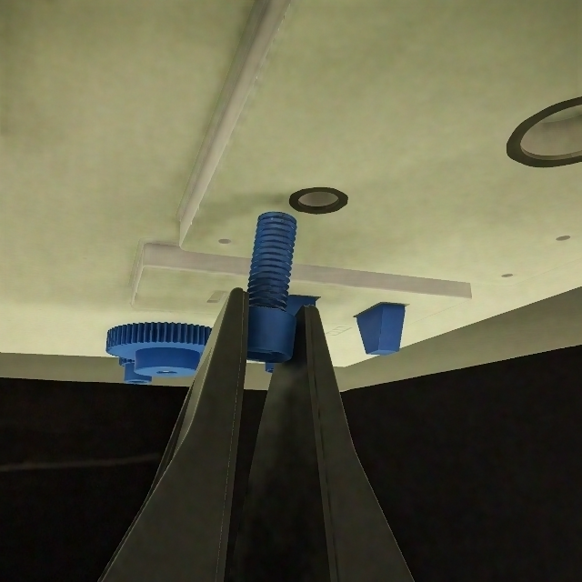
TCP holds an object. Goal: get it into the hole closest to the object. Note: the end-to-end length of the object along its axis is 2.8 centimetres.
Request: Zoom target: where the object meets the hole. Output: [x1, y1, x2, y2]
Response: [120, 130, 350, 360]
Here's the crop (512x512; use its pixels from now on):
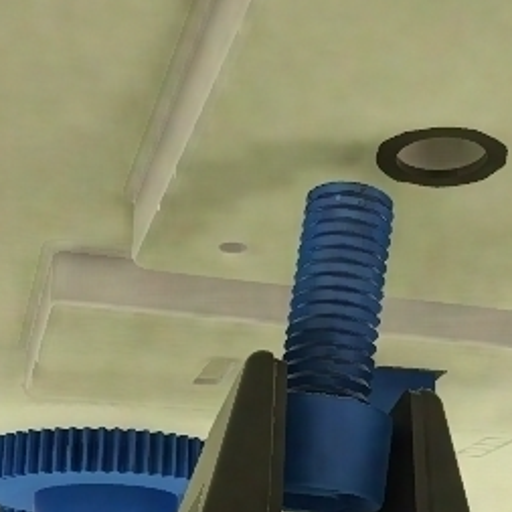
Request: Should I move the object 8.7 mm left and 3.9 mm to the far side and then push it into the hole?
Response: Not yet. That move goes the wrong way. Swing the object's rear end 7.1° right, pivoting on its leading end. Move the object 8.7 mm right and 3.9 mm to the far side. Then slide it straight in.
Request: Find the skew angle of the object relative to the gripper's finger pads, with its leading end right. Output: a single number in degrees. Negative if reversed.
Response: -0.7
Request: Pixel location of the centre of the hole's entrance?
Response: (441, 158)
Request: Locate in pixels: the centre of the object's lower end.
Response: (351, 201)
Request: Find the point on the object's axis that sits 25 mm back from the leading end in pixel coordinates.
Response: (317, 464)
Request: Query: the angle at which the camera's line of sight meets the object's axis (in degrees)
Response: 64.4°
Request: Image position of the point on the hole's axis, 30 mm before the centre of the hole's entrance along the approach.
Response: (451, 462)
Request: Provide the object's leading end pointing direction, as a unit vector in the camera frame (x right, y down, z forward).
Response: [0.11, -0.94, 0.31]
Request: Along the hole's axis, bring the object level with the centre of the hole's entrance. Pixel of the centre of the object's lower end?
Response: (350, 141)
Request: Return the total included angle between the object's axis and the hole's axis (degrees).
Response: 7.3°
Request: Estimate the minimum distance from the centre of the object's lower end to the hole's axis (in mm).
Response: 9.5 mm
